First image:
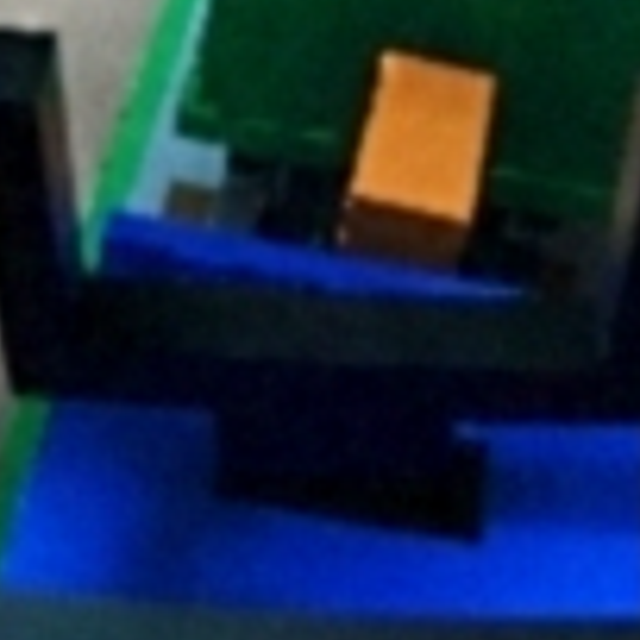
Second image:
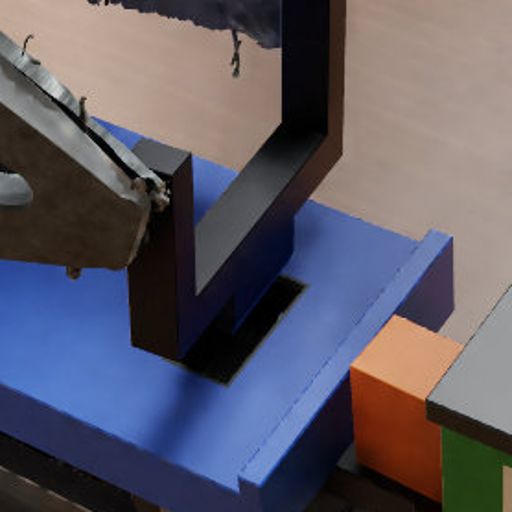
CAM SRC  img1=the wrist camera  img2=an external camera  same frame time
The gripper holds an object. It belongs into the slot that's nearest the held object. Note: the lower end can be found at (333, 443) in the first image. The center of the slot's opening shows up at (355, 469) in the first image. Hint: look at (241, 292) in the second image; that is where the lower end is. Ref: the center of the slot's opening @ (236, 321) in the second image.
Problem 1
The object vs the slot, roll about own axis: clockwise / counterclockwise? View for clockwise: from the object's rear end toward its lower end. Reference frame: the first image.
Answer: counterclockwise

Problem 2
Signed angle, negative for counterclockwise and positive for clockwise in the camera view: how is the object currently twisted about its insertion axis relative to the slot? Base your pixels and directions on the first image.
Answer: -5°

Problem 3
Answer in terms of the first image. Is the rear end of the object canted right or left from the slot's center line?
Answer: left

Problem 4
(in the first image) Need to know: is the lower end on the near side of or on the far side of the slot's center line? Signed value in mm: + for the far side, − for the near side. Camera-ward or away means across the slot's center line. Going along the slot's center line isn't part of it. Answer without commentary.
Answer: -0.6
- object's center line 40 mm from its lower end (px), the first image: (346, 114)
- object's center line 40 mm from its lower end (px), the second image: (239, 79)
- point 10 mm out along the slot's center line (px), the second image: (231, 277)
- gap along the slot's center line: 3.9 mm
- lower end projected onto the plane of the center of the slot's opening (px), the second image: (243, 309)
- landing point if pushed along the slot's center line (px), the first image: (327, 467)

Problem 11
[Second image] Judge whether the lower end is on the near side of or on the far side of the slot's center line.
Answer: far side

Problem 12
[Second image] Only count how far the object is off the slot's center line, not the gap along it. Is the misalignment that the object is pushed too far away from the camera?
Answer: Yes
